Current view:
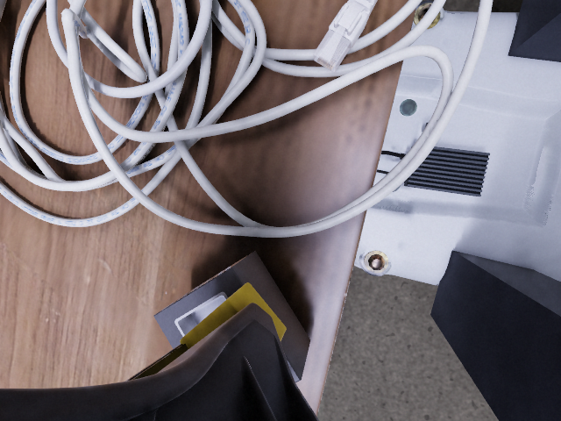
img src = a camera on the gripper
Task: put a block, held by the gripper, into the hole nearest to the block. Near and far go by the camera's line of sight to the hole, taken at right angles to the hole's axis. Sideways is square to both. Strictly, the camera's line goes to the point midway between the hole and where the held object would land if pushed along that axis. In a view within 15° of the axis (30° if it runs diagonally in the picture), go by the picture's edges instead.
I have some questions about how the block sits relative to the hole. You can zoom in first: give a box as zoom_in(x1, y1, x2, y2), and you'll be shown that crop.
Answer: zoom_in(140, 131, 430, 421)
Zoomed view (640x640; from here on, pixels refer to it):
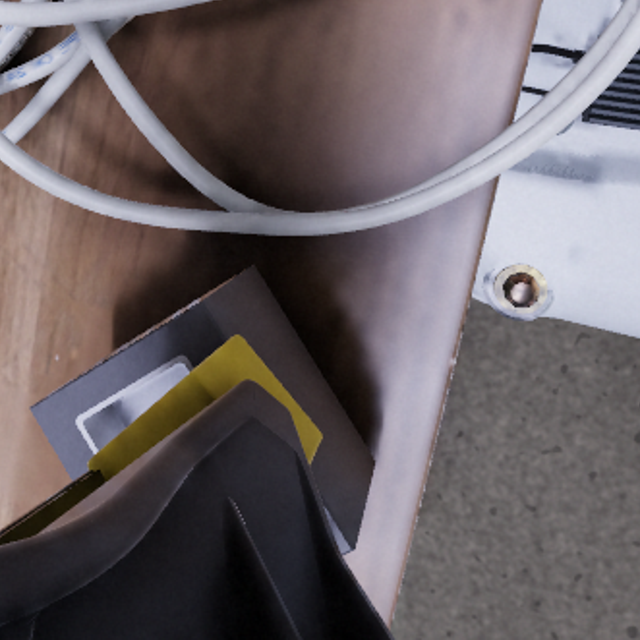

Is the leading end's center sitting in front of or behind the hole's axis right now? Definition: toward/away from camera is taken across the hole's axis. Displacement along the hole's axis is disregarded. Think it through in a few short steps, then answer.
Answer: Leading end at (234, 422), hole at (164, 448)
Gap along the axis ≈ 5.0 mm
Pushed straight in, it lands at (242, 411)
Its miss has a component of 79.4 px toward the viewer
Scale that way ≈ 4.57 px/mm
Offset = 79.4 / 4.57 = 17.4 mm
Answer: In front

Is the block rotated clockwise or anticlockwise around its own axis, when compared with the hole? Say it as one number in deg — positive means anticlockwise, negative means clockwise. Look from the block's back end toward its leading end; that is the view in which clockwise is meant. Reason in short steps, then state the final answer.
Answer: Across its leading end, its midline runs from (193, 370) to (277, 474)
Matched to the hole, that would run from (201, 365) to (268, 479)
So it's rolled about 9° anticlockwise
Answer: 9

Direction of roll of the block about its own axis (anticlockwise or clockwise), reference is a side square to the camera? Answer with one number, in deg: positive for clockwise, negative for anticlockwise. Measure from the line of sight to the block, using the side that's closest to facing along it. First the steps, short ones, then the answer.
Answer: Across its leading end, its midline runs from (193, 370) to (277, 474)
Square to the camera, that would run from (185, 378) to (285, 466)
So it's rolled about 10° clockwise
Answer: 10
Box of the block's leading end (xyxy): [148, 330, 326, 512]
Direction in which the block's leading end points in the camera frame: [0.21, -0.04, 0.98]
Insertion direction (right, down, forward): [0.20, -0.07, 0.98]
